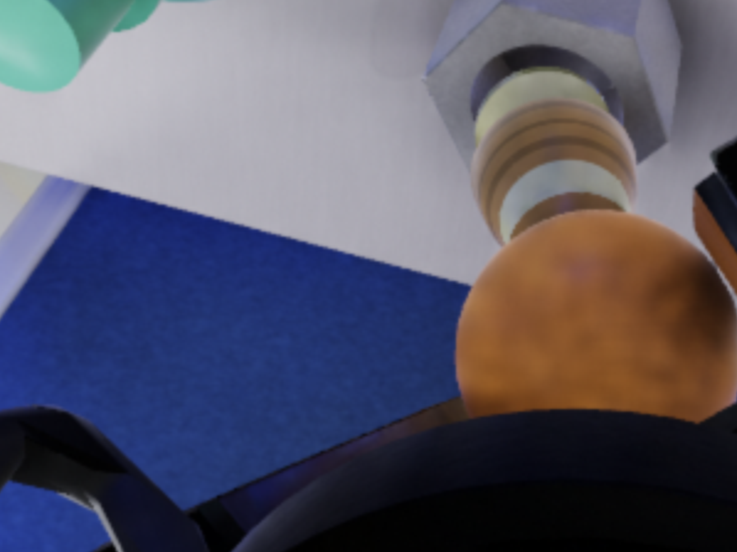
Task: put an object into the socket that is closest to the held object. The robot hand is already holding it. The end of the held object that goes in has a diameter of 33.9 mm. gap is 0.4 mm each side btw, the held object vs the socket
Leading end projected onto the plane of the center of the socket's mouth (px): [548, 111]
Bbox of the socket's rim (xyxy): [470, 45, 623, 171]
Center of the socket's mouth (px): [546, 111]
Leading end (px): [543, 130]
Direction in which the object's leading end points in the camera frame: [-0.15, -0.53, 0.83]
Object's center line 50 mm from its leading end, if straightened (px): [500, 293]
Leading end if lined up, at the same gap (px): [541, 130]
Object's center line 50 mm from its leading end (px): [573, 248]
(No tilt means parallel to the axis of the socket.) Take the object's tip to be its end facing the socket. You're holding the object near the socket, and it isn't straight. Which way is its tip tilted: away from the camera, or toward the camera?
away
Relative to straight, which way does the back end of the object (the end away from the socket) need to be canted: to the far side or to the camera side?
Far side
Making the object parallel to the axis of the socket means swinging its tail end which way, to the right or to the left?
Left
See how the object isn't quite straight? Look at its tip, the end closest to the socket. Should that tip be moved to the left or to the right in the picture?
Right
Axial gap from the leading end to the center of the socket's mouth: 7.1 mm
